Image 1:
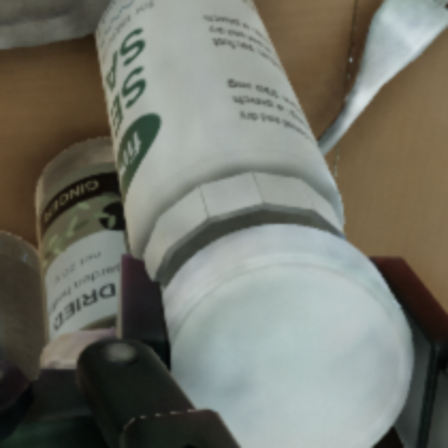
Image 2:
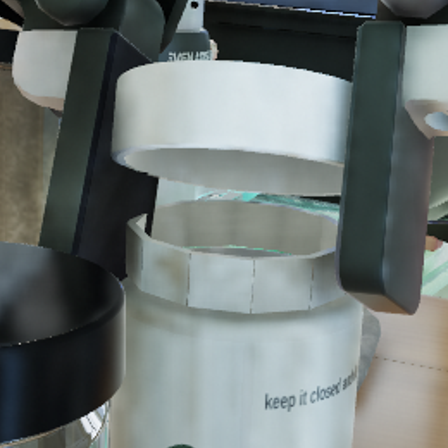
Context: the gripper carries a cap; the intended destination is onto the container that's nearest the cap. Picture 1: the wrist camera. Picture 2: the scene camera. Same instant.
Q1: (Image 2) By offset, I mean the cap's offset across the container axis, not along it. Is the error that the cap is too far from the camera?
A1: No

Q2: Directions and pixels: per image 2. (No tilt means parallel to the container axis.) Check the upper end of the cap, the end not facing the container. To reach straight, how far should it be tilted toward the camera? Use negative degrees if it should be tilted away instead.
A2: 21°

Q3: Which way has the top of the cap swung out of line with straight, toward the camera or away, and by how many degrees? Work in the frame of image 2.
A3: Away from the camera, 21°

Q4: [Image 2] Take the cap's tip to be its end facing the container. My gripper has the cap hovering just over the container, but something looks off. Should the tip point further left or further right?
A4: Further right.
